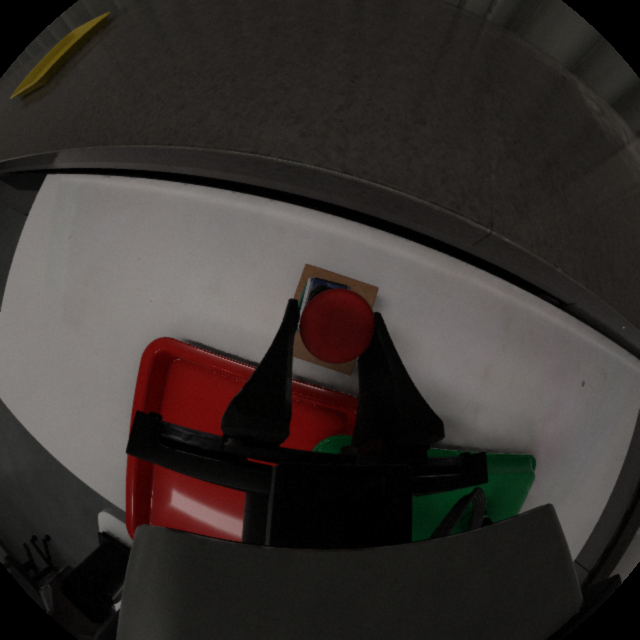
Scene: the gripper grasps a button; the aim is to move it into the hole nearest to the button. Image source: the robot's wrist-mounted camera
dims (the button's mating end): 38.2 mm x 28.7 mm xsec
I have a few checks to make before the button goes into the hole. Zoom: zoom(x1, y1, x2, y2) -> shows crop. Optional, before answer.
zoom(240, 230, 380, 370)
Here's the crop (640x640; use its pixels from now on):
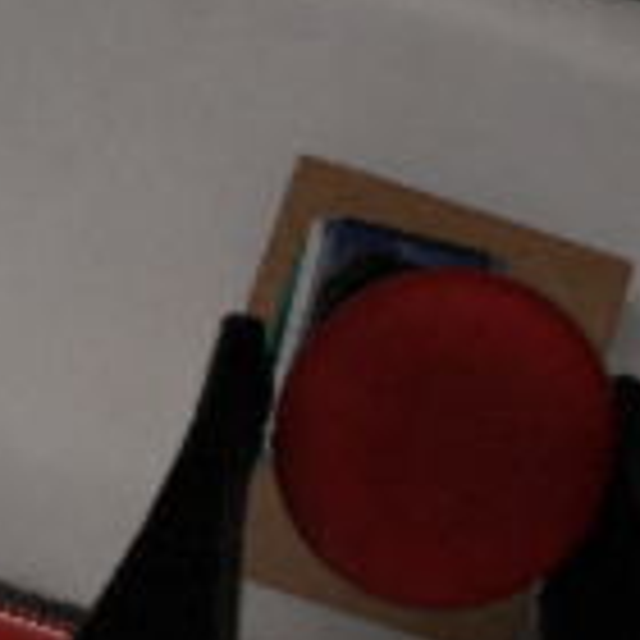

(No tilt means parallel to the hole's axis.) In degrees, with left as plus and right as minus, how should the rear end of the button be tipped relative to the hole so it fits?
+7°

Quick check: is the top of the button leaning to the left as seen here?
No.

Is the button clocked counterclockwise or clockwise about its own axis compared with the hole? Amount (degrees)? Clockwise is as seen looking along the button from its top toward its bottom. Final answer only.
counterclockwise, 5°

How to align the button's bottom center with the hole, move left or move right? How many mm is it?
left, 4 mm

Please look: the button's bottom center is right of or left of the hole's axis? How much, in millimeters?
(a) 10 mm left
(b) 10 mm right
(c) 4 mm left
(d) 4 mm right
d

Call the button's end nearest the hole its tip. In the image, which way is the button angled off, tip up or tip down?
Tip up

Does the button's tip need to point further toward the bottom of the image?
Yes

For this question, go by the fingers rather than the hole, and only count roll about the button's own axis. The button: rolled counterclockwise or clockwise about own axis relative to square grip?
clockwise
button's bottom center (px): [372, 341]
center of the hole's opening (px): [352, 366]
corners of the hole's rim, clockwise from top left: [308, 239], [465, 291], [397, 496], [237, 443]
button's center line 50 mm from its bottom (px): [422, 407]
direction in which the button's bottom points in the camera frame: [-0.12, -0.21, 0.97]
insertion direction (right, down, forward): [0.00, 0.08, 1.00]
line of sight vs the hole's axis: 7°

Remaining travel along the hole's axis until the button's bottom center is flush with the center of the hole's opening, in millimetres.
Can't tell exactly from nearly end-on: roughly 20 to 45 mm. A look from the side would help.
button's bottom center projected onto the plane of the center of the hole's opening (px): [371, 369]
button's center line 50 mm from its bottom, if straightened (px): [373, 285]
